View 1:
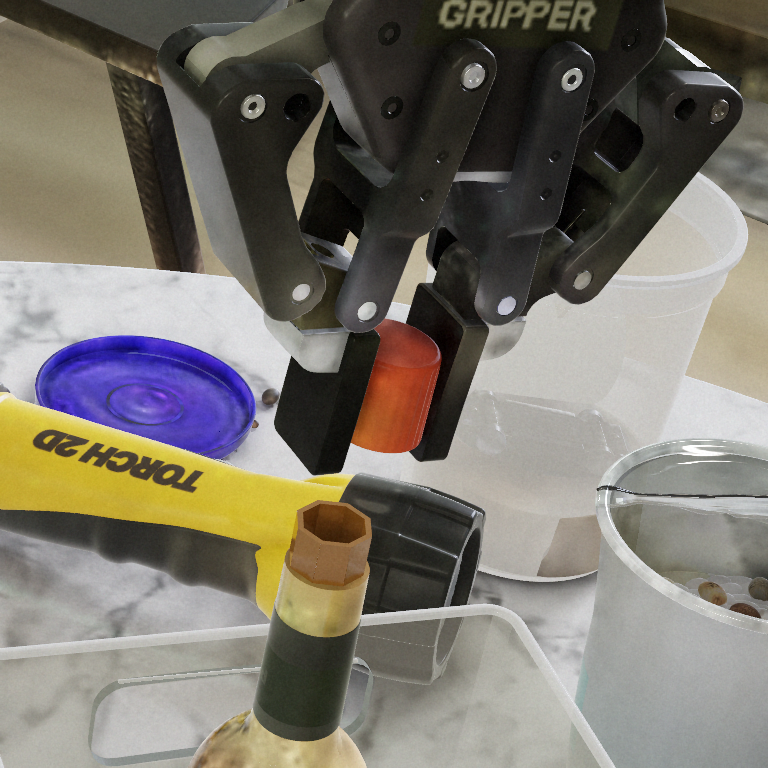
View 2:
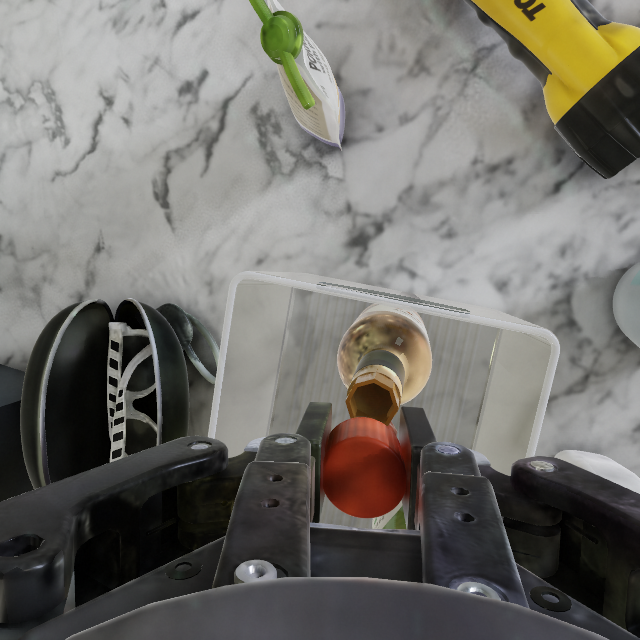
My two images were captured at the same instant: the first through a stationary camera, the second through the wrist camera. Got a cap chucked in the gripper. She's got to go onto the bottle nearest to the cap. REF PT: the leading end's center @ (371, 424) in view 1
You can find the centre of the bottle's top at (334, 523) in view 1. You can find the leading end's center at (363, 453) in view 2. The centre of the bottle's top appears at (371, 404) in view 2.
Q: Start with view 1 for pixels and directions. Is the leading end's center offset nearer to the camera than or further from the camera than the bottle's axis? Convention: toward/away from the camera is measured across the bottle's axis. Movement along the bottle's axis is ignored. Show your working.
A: View 1: leading end at (371, 424), bottle at (334, 523)
View 2: leading end at (363, 453), bottle at (371, 404)
Let g be the gap along the axis, d the offset away from view 1's camera, and s the offset to the right in view 1
s ≈ 3.7 mm
In view 1 it looks 23.5 mm out along the axis: 0.82 g + 0.58 d = 23.5
In view 2 it looks 14.5 mm out along the axis: 0.27 g - 0.89 d + 0.37 s = 14.5
Solving: g = 32.2 mm, d = -5.0 mm
Answer: Nearer

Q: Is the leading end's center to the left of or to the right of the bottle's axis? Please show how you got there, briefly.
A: Leading end at (371, 424), bottle at (334, 523)
Gap along the axis ≈ 32.2 mm
Pushed straight on, it lands at (347, 538)
Its miss has a component of 15.8 px to the right
Scale that way ≈ 4.27 px/mm
Offset = 15.8 / 4.27 = 3.7 mm
Answer: Right

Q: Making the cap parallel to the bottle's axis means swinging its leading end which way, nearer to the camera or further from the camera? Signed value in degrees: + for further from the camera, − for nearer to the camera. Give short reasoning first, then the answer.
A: Leading end at (371, 424)
20 mm back along its center line: (396, 350)
If it were straight, that would be at (387, 350)
The difference has a component of 1.7 px further from the camera
At about 2.3 px/mm, that's 1.7 / 2.3 = 0.7 mm
Its tail end leans asin(0.7 / 20) = 2° that way, so its leading end points nearer to the camera
Answer: 2

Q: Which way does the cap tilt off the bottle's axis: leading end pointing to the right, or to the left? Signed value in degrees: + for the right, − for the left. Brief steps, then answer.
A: Leading end at (371, 424)
20 mm back along its center line: (396, 350)
If it were straight, that would be at (387, 350)
The difference has a component of 9.2 px to the right
At about 4.51 px/mm, that's 9.2 / 4.51 = 2.0 mm
Its tail end leans asin(2.0 / 20) = 6° that way, so its leading end points to the left
Answer: -6
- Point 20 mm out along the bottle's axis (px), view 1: (348, 453)
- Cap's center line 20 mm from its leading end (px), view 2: (364, 483)
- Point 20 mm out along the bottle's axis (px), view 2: (366, 421)
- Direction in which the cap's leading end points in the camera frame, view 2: [0.07, -0.14, 0.99]
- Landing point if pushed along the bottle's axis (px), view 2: (371, 421)

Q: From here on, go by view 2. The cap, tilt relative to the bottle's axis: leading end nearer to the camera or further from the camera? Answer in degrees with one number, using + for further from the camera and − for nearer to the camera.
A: 0
